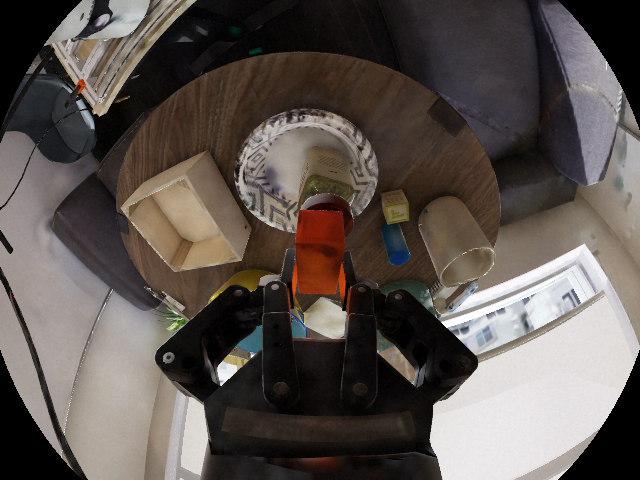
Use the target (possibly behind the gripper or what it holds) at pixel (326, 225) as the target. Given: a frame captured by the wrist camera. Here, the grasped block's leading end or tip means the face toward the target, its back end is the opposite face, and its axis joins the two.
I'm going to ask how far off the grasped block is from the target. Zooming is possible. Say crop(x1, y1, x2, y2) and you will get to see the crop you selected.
crop(240, 180, 360, 300)
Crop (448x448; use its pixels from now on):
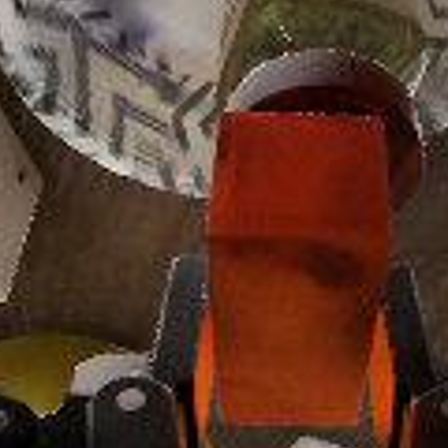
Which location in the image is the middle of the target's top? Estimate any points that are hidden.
(321, 168)
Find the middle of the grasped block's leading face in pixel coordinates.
(295, 223)
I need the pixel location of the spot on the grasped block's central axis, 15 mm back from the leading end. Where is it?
(294, 284)
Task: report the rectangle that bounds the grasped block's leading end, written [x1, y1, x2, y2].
[219, 107, 383, 313]
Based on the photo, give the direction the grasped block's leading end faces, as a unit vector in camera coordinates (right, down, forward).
[0.01, -0.75, 0.66]
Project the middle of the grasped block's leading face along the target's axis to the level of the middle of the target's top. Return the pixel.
(295, 168)
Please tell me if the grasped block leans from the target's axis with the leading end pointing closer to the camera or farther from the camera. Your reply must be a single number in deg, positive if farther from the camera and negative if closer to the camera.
-5
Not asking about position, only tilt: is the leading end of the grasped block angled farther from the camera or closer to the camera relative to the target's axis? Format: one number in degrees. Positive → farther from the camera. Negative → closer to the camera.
-5
